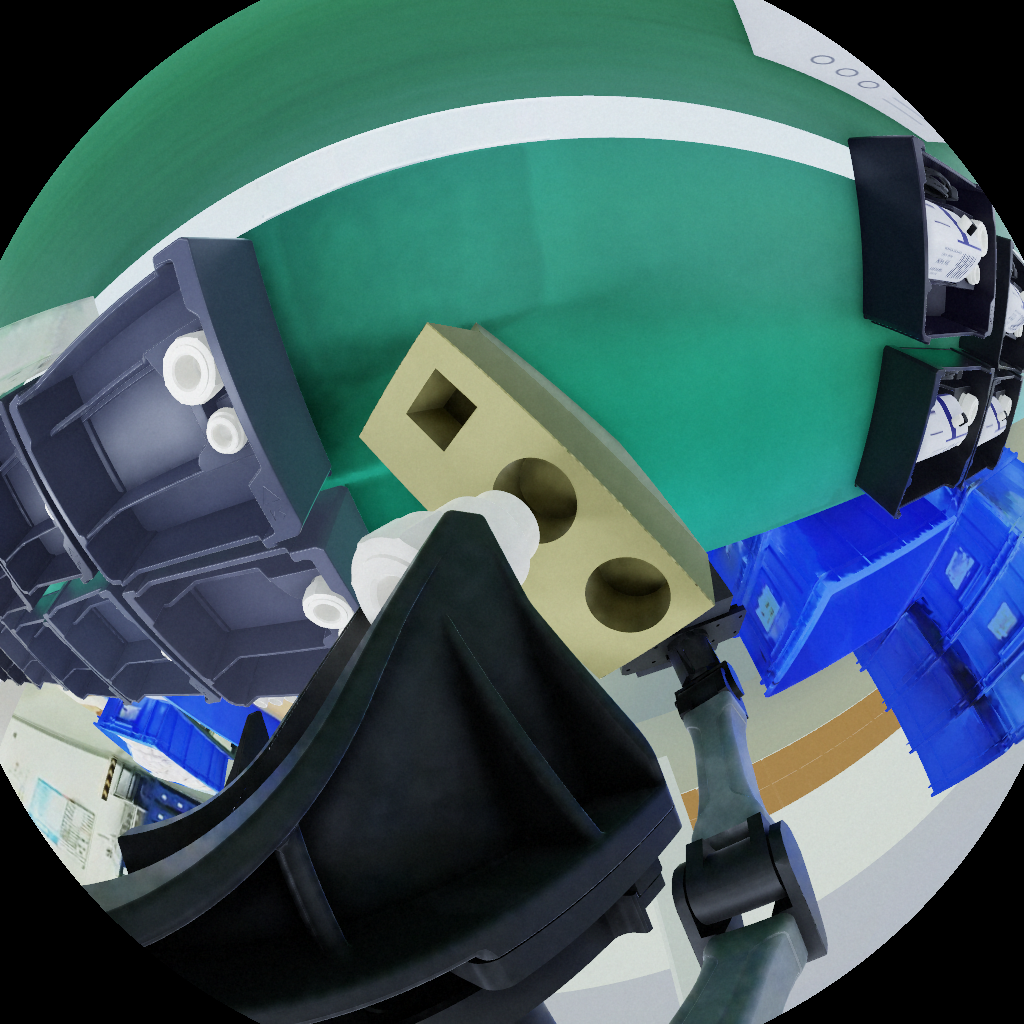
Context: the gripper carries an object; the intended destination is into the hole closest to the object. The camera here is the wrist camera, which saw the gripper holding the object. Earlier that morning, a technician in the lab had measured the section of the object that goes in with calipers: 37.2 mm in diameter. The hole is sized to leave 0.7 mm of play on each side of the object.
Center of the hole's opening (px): [533, 502]
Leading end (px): [502, 528]
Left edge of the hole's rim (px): [492, 496]
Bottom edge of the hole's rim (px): [532, 543]
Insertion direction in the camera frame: [0.38, -0.31, 0.87]
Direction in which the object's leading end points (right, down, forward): [0.45, -0.37, 0.81]
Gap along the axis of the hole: 28.5 mm
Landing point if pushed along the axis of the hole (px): [529, 505]
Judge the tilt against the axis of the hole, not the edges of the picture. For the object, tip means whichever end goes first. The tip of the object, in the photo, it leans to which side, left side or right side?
right
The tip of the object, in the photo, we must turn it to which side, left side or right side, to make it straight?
left
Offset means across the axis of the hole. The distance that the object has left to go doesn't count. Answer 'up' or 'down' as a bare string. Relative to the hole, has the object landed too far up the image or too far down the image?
down
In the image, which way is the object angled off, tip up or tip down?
Tip up
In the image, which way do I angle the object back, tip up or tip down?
Tip down
